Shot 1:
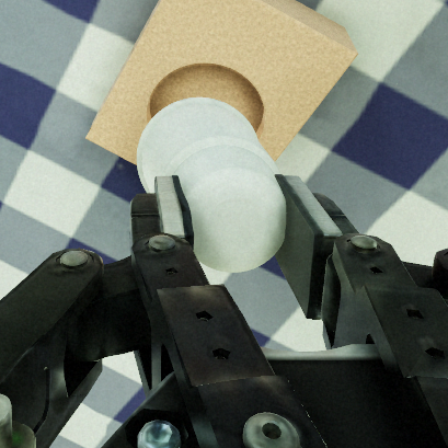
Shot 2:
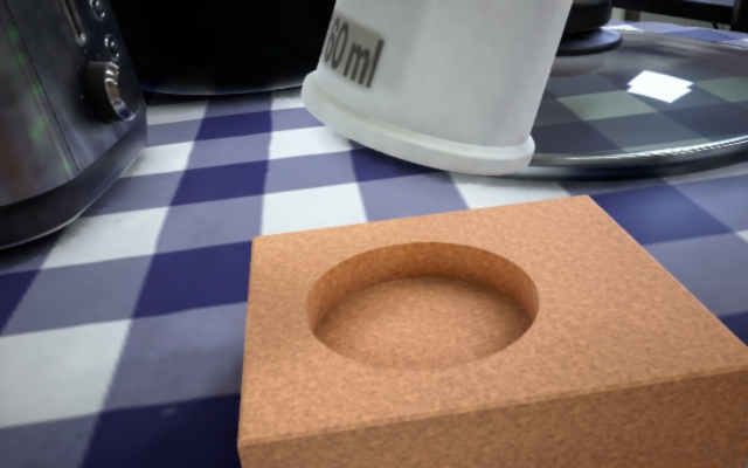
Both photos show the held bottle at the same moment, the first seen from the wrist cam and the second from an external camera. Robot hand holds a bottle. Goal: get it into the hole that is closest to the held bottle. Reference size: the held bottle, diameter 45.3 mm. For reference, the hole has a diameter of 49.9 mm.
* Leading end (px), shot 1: x=197, y=157
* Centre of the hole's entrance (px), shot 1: x=204, y=117
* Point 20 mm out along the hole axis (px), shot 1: x=202, y=140
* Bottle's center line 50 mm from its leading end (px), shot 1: x=221, y=199
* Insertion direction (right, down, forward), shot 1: [0.18, -0.44, 0.88]
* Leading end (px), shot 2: x=415, y=125
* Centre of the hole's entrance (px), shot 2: x=419, y=296
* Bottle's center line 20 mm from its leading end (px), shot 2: x=447, y=21
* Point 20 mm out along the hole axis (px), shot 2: x=415, y=211
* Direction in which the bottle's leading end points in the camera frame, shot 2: [-0.26, 0.87, 0.42]
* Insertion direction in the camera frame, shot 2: [0.08, 0.89, 0.45]
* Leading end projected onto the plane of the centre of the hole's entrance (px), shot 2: x=424, y=291
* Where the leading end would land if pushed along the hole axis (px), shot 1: x=202, y=113

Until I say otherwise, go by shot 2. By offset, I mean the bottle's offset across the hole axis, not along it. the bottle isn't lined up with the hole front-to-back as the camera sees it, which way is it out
back, away from the camera

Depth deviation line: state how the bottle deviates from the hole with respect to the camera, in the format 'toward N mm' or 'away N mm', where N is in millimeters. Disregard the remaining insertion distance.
away 1.9 mm

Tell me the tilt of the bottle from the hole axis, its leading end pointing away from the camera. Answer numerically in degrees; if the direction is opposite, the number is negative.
-1

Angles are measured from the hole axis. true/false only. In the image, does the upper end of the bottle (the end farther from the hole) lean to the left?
false

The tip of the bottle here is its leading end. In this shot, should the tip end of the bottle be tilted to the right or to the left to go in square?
It should be tilted to the right.

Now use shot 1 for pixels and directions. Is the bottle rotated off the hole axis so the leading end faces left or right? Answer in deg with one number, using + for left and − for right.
10
